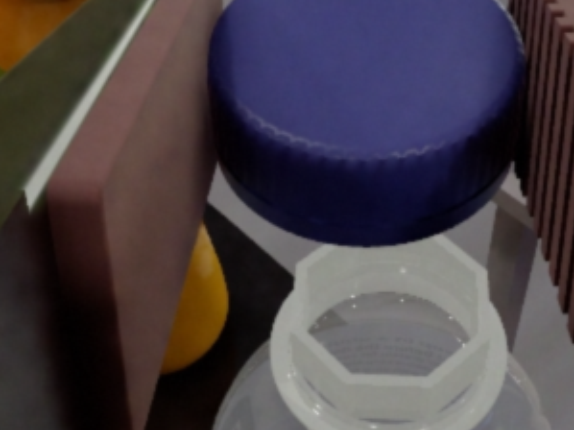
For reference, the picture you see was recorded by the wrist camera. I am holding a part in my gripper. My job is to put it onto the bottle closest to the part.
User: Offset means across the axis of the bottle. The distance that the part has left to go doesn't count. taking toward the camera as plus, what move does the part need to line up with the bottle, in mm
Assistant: +2.6 mm
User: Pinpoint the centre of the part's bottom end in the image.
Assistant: x=364, y=130
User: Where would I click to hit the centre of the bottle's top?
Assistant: x=390, y=299
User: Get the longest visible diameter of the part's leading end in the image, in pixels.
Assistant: 301
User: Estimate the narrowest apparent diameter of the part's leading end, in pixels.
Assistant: 213
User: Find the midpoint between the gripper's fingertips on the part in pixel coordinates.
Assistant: x=364, y=40
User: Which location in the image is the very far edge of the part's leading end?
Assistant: x=369, y=32
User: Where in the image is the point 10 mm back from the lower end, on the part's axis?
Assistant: x=365, y=56
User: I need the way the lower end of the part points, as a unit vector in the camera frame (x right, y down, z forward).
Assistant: [0.00, 0.63, 0.78]
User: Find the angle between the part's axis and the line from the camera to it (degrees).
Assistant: 45.1
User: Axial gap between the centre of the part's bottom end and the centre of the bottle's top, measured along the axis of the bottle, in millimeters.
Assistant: 26.9 mm
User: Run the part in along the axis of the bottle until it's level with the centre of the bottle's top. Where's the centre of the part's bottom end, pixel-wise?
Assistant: x=362, y=281
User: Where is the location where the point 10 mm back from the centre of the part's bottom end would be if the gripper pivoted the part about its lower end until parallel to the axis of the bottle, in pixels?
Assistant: x=365, y=56
